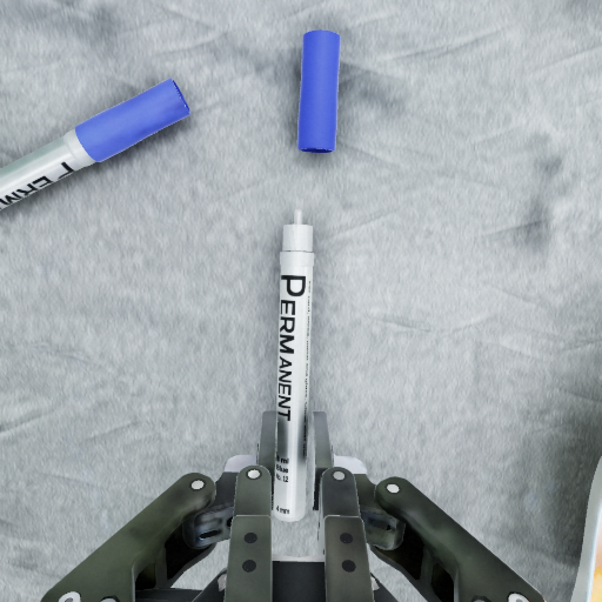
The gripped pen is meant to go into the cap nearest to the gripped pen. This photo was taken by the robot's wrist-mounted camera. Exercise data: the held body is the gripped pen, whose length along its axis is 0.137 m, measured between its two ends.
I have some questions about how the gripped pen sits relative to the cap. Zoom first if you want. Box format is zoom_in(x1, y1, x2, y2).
zoom_in(210, 100, 420, 310)
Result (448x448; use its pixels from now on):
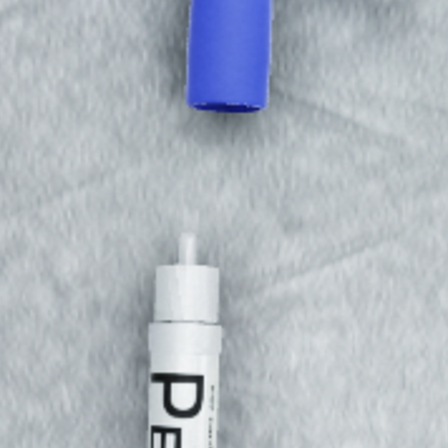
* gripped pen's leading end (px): (188, 230)
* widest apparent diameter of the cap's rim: 70 px
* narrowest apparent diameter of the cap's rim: 9 px
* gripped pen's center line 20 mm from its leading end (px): (185, 328)
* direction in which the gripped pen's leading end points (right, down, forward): [0.03, -1.00, -0.04]
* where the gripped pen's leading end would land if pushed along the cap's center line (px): (194, 104)
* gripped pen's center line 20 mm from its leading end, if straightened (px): (184, 328)
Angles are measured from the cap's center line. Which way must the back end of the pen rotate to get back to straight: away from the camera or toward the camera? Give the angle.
Away from the camera, 9°
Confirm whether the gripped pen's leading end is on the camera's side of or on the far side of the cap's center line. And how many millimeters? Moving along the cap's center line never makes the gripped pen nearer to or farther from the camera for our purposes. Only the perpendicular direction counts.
Hard to tell from this view: somewhere between 17.0 mm to the camera's side and 1.0 mm to the far side. I'd look again from closer, or from another side.
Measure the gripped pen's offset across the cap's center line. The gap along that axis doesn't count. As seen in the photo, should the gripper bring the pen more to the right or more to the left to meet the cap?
It should bring it more to the right.
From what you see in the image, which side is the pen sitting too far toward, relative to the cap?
The left
